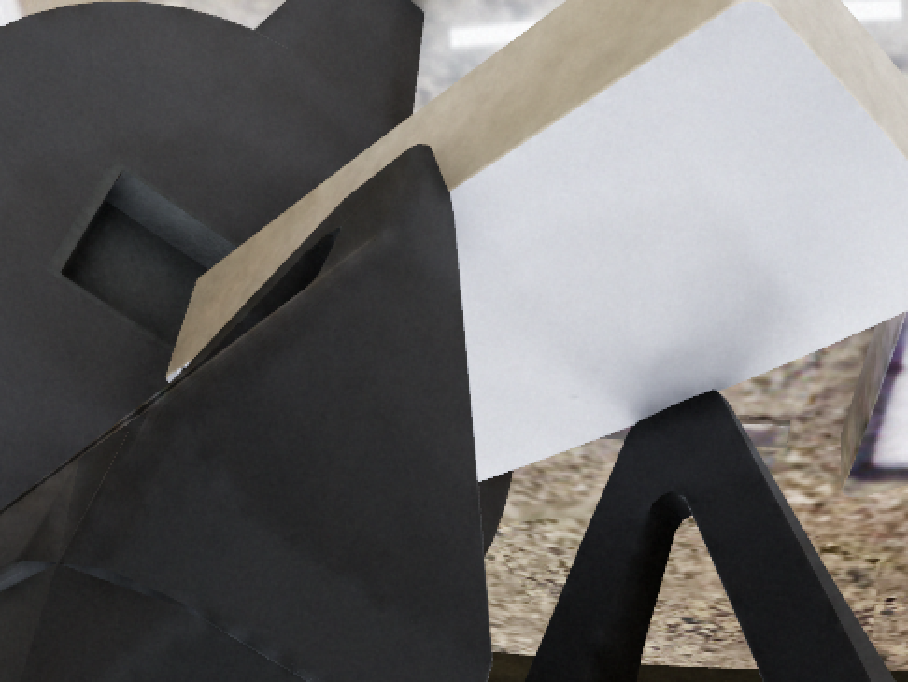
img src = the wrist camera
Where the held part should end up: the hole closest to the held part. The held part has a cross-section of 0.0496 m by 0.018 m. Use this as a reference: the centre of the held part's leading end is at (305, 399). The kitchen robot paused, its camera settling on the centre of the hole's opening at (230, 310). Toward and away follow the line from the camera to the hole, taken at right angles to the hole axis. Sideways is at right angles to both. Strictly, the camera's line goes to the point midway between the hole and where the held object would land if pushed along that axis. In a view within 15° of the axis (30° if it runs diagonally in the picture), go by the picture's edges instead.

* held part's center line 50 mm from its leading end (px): (528, 283)
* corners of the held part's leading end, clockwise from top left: (192, 283), (426, 413), (412, 504), (160, 381)
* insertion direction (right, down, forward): [-0.59, 0.45, 0.67]
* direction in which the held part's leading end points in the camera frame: [-0.65, 0.42, 0.63]
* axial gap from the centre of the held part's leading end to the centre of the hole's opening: 6 mm
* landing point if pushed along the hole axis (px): (287, 410)
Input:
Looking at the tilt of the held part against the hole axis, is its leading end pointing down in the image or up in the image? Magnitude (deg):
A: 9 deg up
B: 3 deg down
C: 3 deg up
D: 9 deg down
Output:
C
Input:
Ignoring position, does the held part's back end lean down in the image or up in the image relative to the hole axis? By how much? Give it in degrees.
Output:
down, 3 deg
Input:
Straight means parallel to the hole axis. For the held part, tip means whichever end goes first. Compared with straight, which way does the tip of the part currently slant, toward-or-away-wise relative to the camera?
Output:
Toward the camera
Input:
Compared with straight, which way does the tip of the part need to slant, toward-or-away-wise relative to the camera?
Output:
Away from the camera
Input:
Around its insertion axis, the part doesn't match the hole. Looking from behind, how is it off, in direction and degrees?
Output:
Counter-clockwise by 7°
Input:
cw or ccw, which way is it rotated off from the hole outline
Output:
ccw
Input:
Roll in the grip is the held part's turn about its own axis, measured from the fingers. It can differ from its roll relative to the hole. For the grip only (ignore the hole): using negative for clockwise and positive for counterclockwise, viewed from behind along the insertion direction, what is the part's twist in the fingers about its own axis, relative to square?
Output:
11°
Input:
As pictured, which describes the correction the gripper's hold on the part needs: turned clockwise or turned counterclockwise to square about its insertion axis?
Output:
It needs to be turned clockwise.
